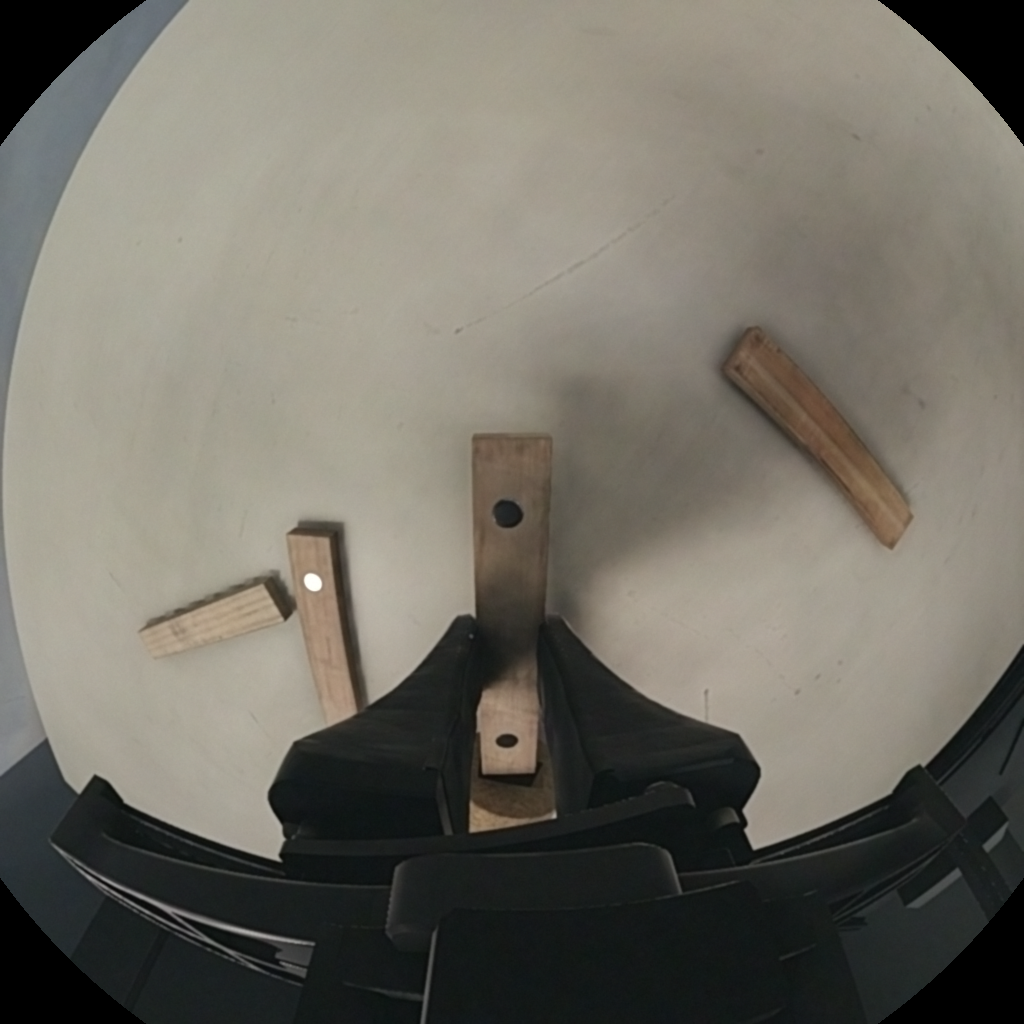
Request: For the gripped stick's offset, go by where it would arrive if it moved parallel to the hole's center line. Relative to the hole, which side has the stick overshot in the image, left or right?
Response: Left

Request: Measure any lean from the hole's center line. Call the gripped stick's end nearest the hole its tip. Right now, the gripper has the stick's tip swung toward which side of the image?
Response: Right

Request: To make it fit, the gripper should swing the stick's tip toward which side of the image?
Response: Left

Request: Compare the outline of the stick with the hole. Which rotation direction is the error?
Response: Counterclockwise

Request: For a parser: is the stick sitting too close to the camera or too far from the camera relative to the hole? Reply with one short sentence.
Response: It is too close to the camera.

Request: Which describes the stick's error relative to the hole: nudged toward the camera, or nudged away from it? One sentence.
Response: It's nudged toward the camera.
